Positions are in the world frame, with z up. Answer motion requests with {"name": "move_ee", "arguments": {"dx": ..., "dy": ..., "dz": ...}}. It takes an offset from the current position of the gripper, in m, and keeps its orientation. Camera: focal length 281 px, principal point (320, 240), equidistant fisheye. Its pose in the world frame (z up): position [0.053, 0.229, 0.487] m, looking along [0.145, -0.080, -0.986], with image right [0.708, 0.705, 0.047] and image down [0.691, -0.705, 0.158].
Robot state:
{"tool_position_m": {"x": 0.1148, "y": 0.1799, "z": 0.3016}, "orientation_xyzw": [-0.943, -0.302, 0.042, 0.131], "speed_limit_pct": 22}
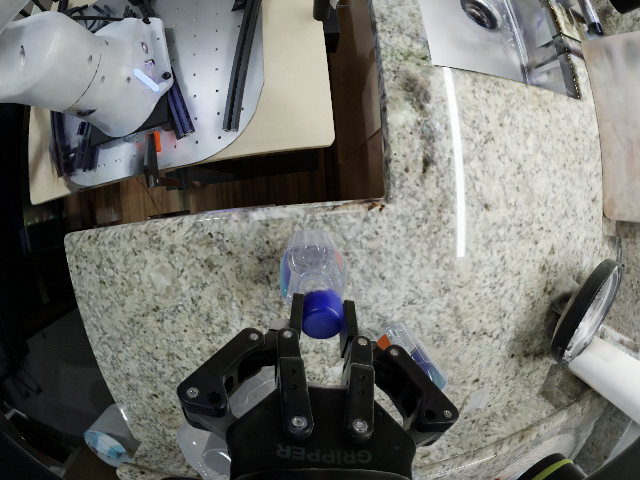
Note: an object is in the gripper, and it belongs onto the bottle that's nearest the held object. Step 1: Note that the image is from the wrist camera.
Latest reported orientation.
[-0.943, -0.302, 0.042, 0.131]

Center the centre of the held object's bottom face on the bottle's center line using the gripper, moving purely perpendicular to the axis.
{"name": "move_ee", "arguments": {"dx": -0.0035, "dy": -0.0028, "dz": 0.0000}}
